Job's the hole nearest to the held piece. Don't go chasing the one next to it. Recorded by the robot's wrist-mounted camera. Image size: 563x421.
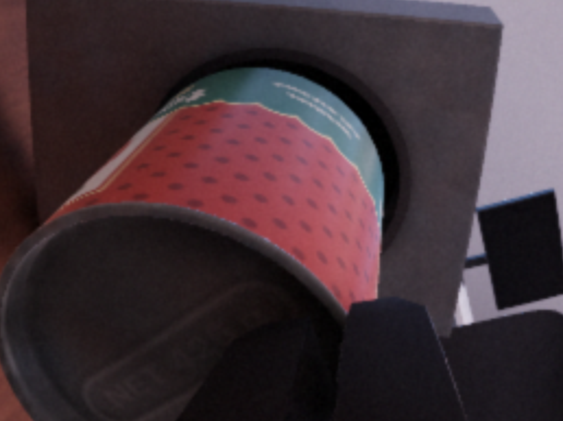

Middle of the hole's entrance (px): (273, 180)
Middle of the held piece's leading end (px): (259, 185)
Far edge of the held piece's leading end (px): (222, 279)
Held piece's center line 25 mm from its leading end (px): (239, 229)
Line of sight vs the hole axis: 26.4°
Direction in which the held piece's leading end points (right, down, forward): [0.17, -0.23, 0.96]
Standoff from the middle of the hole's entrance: 5.1 mm
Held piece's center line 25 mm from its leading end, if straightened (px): (240, 230)
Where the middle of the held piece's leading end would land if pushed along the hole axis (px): (263, 178)
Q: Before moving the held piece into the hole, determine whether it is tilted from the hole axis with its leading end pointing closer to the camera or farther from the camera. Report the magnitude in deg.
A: 0.7° farther
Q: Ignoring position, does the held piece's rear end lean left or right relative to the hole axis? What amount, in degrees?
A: 0.8° left
